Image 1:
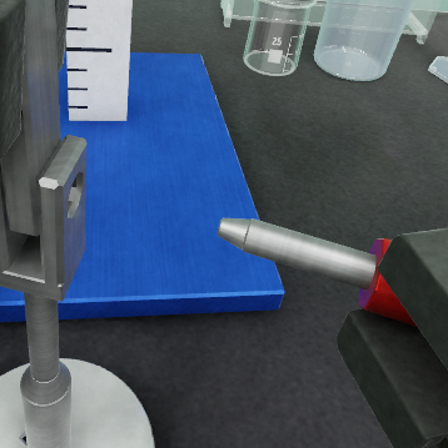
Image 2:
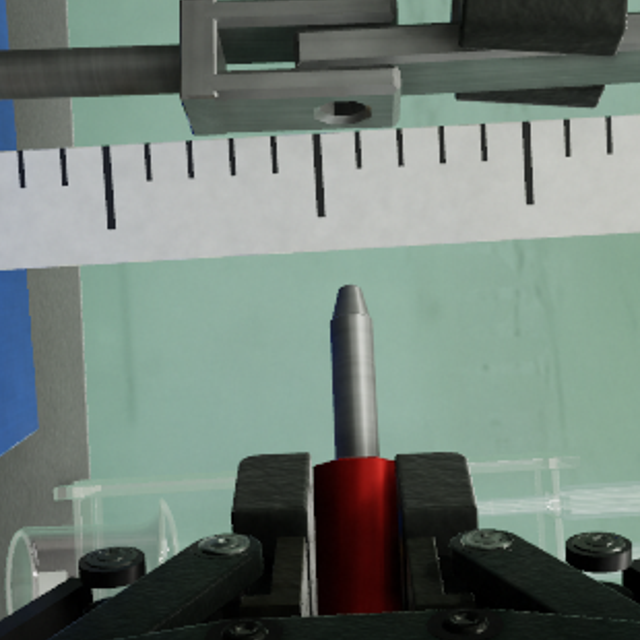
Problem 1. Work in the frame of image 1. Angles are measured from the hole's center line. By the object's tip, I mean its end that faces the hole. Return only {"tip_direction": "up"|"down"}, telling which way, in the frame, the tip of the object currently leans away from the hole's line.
{"tip_direction": "up"}
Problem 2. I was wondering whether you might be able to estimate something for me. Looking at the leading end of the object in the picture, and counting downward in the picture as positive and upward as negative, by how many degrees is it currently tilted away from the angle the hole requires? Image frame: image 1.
-4°
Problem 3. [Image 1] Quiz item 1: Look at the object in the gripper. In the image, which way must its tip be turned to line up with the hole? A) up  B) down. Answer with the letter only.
B
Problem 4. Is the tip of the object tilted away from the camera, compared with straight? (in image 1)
Yes
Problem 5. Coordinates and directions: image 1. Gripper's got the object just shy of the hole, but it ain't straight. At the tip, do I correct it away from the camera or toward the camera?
Toward
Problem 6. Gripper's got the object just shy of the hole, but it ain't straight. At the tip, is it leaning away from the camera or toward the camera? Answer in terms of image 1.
Away
